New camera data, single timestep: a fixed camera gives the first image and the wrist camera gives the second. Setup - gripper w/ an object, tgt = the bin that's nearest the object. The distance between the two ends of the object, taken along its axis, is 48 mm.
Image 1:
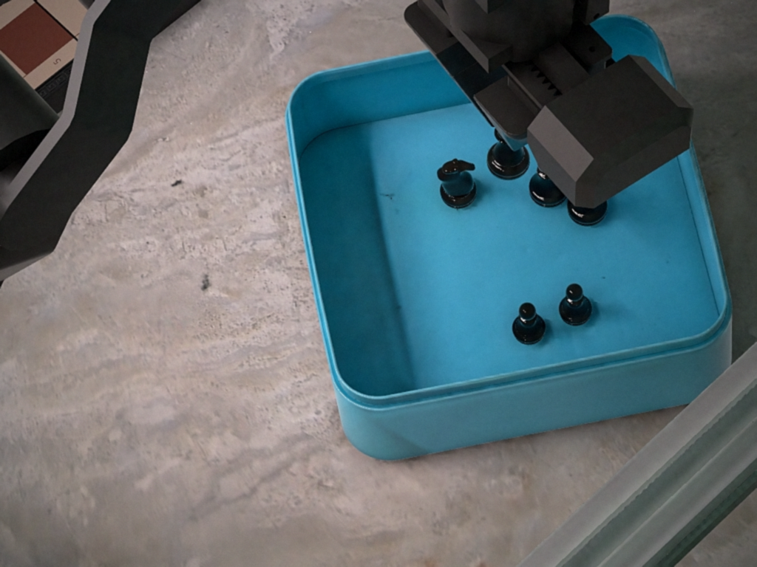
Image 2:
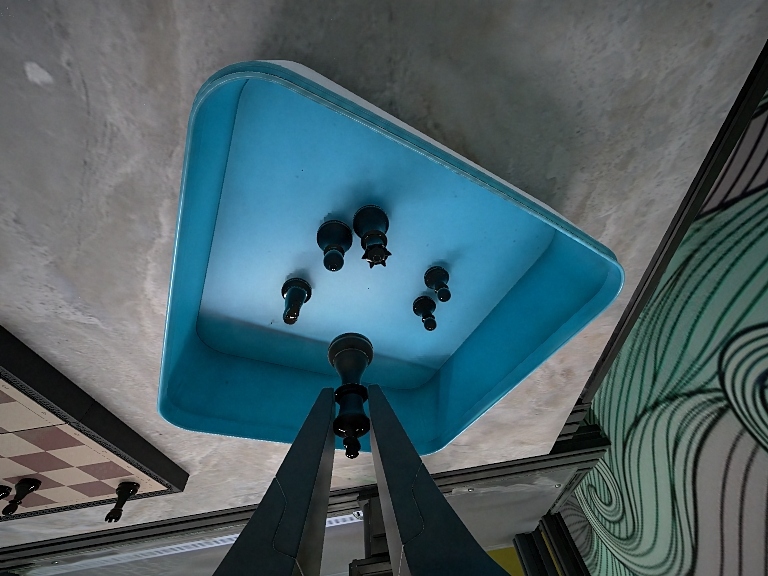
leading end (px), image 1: (508, 163)
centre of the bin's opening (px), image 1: (501, 199)
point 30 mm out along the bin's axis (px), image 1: (497, 166)
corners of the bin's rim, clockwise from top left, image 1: (281, 79), (651, 7), (737, 327), (340, 404)
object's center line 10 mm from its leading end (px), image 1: (508, 151)
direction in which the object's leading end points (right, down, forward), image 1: [0.03, 0.53, 0.85]
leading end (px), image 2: (350, 348)
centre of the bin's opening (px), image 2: (376, 359)
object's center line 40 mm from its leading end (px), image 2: (351, 433)
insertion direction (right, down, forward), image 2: [-0.11, -0.60, 0.79]
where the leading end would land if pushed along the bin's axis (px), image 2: (350, 342)
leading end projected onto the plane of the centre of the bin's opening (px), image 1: (508, 167)
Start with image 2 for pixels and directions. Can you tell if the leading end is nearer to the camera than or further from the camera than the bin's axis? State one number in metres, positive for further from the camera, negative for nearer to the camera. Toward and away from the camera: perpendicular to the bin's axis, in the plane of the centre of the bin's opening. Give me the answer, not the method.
-0.013
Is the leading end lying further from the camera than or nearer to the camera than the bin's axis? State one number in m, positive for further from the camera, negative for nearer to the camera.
-0.013
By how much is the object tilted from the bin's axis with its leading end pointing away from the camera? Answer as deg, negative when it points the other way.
5
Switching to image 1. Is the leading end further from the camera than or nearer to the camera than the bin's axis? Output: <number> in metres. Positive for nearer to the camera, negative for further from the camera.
-0.017
